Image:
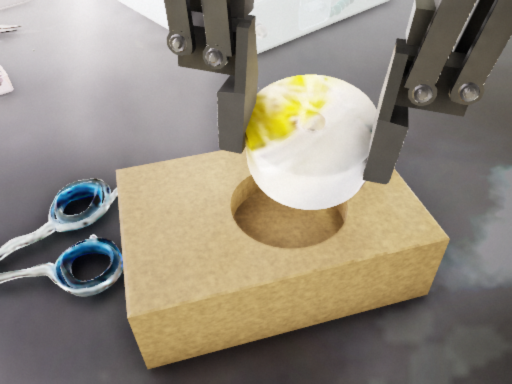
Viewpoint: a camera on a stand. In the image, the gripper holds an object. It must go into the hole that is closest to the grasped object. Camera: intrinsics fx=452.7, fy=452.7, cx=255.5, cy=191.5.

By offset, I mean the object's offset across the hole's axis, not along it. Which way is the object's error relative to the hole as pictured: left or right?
Right
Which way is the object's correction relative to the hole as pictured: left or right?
Left
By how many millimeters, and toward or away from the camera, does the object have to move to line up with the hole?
2.3 mm toward the camera.
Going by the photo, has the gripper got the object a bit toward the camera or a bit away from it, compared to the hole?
A bit away from the camera, 2.3 mm.
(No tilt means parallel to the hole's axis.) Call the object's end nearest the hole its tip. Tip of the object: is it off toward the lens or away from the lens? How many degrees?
Away from the lens, 15°
